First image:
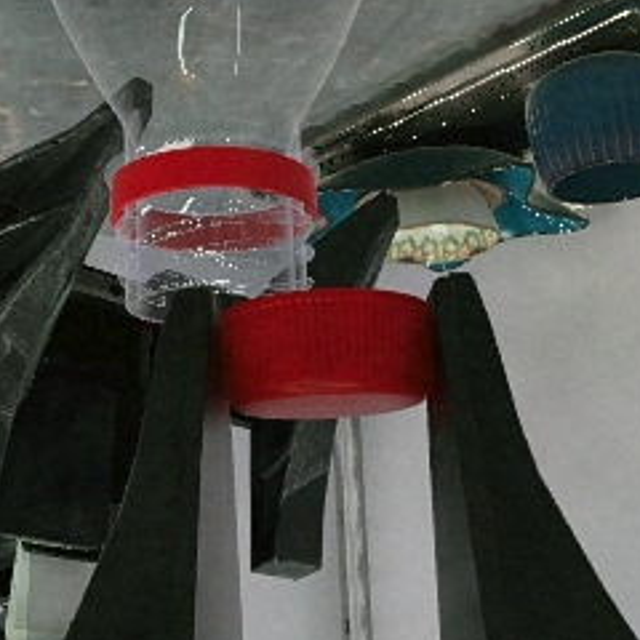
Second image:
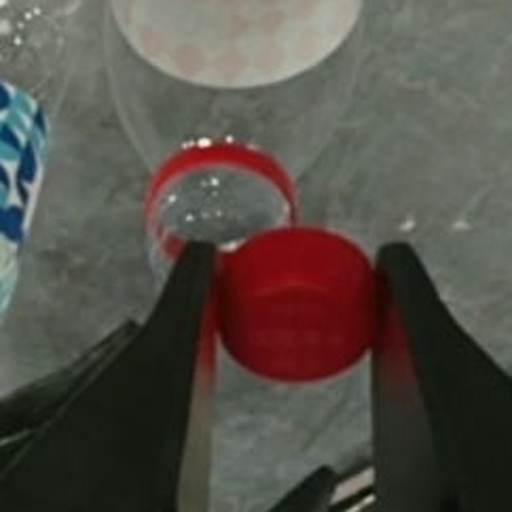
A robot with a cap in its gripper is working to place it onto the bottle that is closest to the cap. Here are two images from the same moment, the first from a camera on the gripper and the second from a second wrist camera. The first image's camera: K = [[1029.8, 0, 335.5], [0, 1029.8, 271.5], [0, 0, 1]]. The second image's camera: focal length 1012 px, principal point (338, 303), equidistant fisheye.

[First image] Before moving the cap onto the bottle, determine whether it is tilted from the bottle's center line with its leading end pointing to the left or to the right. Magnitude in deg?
1° right
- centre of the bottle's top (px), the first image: (217, 306)
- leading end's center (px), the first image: (325, 314)
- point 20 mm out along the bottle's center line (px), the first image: (221, 457)
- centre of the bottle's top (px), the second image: (217, 264)
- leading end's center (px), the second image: (296, 285)
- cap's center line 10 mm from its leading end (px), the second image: (297, 326)
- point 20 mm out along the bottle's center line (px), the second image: (212, 348)
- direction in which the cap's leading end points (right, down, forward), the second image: [-0.03, -0.72, 0.69]
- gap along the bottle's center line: 1.1 mm
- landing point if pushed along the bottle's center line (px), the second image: (296, 280)
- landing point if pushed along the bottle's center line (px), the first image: (325, 306)

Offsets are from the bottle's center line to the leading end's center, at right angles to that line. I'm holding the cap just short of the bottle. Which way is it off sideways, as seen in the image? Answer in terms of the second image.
Right.

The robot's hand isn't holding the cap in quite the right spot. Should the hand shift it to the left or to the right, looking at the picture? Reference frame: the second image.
It should shift it to the left.
